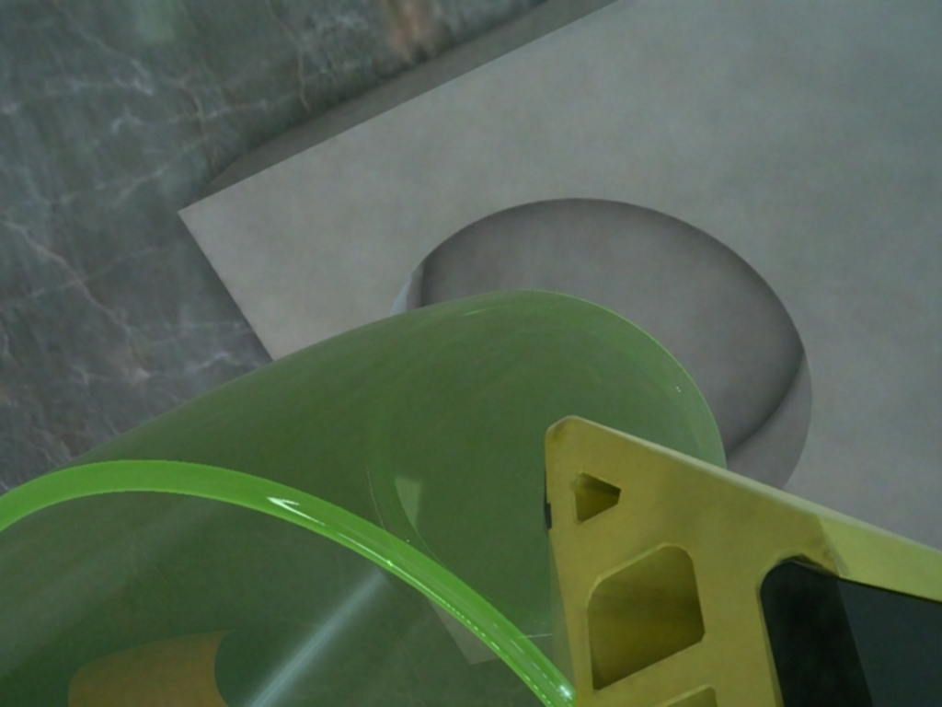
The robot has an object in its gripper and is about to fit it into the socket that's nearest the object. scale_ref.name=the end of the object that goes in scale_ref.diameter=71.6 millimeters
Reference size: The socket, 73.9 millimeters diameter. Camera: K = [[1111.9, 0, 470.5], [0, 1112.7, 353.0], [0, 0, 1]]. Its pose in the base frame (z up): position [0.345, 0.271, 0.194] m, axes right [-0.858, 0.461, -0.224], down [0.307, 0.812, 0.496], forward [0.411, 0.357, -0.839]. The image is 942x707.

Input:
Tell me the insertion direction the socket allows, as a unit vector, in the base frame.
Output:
[0.00, 0.00, -1.00]
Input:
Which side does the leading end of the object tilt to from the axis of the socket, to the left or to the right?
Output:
right
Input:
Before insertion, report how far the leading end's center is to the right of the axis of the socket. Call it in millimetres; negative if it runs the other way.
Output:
-4.4
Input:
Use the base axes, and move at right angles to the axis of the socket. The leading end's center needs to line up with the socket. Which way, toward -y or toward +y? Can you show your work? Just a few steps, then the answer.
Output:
Move to the right ≈ 4.4 mm, along [-0.78, 0.62, 0.00]
Move away from the viewer ≈ -6.2 mm, along [0.62, 0.78, 0.00]
y: 4.4 × 0.62 + -6.2 × 0.78 = -2.1 mm
Final answer: -y
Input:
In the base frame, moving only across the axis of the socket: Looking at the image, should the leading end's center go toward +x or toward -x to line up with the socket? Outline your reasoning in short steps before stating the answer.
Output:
Move to the right ≈ 4.4 mm, along [-0.78, 0.62, 0.00]
Move away from the viewer ≈ -6.2 mm, along [0.62, 0.78, 0.00]
x: 4.4 × -0.78 + -6.2 × 0.62 = -7.3 mm
Final answer: -x
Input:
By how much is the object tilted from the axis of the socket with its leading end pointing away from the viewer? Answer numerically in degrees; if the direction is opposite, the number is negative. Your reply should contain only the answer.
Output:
+8
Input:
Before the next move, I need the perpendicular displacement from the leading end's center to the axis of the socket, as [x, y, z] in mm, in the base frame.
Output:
[-7.3, -2.1, 0.0]
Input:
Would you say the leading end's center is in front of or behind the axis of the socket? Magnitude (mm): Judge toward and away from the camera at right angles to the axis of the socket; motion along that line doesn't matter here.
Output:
behind, 6.2 mm
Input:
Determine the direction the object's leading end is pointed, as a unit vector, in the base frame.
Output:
[-0.05, 0.21, -0.98]
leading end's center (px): [541, 465]
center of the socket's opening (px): [586, 399]
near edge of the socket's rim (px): [641, 206]
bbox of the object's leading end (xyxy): [374, 287, 729, 628]
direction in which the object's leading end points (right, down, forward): [0.36, -0.33, 0.87]
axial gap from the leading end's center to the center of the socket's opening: 13.4 mm
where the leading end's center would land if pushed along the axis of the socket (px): [554, 421]
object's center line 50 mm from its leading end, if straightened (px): [473, 694]
